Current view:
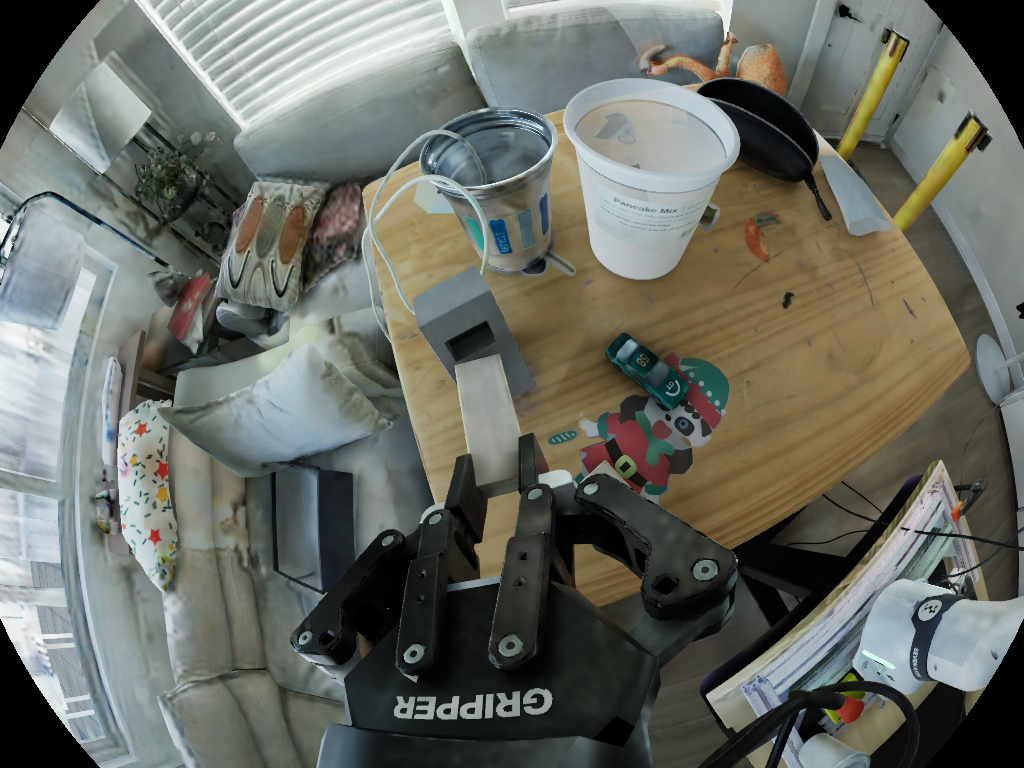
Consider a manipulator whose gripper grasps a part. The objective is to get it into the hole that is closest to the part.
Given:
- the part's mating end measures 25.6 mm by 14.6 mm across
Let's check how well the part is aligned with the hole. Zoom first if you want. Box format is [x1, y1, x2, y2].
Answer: [390, 240, 670, 520]
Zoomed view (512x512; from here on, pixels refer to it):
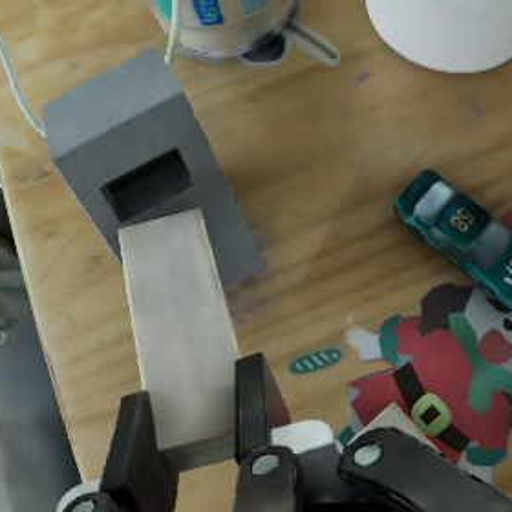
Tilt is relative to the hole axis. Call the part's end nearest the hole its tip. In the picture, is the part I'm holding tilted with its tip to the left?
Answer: No
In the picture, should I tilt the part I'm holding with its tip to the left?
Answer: Yes
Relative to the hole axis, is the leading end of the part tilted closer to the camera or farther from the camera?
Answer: closer
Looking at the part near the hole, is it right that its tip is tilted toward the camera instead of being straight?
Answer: Yes
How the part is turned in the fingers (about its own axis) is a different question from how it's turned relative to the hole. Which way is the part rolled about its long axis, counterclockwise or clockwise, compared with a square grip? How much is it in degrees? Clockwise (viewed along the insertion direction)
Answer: clockwise, 11°
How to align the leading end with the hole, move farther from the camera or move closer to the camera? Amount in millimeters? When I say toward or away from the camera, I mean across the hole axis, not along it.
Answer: closer, 12.5 mm
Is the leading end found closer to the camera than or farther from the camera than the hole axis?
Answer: farther
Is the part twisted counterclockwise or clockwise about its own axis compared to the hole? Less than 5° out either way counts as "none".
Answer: clockwise
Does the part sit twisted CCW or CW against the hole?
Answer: It sits twisted 11° CW.
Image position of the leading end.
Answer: [163, 234]
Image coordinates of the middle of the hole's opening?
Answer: [147, 186]
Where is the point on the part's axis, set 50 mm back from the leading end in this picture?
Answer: [192, 366]
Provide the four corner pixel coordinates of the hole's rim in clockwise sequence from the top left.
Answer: [98, 187], [176, 146], [195, 184], [121, 223]
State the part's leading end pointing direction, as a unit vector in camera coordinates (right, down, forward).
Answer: [-0.20, -0.72, 0.67]
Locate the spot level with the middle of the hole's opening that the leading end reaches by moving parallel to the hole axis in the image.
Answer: [157, 217]
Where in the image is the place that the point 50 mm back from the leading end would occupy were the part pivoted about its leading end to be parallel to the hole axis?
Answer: [208, 345]
